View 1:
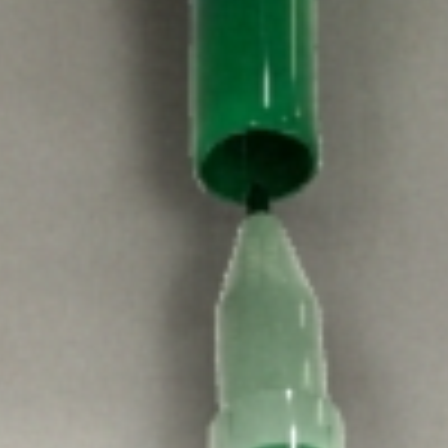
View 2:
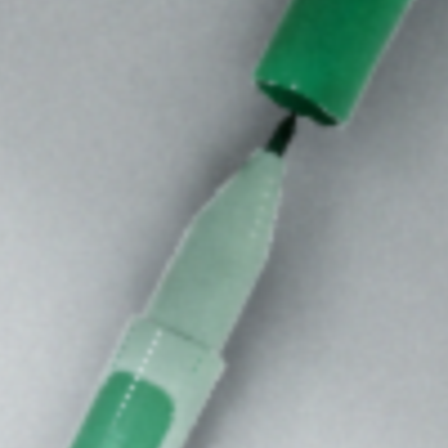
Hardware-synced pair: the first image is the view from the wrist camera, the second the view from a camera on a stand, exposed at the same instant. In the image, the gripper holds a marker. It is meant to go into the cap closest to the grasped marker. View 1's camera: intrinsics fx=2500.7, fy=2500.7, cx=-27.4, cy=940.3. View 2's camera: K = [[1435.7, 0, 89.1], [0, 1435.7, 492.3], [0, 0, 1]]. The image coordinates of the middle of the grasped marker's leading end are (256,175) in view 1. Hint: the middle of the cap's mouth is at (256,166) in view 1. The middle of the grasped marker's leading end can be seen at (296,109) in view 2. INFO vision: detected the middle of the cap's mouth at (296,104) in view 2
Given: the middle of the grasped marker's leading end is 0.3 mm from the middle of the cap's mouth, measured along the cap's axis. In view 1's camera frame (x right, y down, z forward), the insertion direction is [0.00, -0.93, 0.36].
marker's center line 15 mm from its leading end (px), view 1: (267,324)
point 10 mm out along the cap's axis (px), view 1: (262,269)
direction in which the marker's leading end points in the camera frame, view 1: [-0.01, -0.91, 0.41]
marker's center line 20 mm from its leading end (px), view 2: (201,294)
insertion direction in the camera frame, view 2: [0.45, -0.89, -0.12]
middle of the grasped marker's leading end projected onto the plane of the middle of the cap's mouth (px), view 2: (297,106)
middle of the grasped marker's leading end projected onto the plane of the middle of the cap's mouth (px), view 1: (256,172)
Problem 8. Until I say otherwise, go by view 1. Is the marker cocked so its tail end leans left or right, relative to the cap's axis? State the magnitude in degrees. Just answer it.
1° right
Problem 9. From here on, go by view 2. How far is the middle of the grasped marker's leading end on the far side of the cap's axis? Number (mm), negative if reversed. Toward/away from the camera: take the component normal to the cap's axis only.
0.8
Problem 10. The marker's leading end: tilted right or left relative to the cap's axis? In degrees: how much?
0°
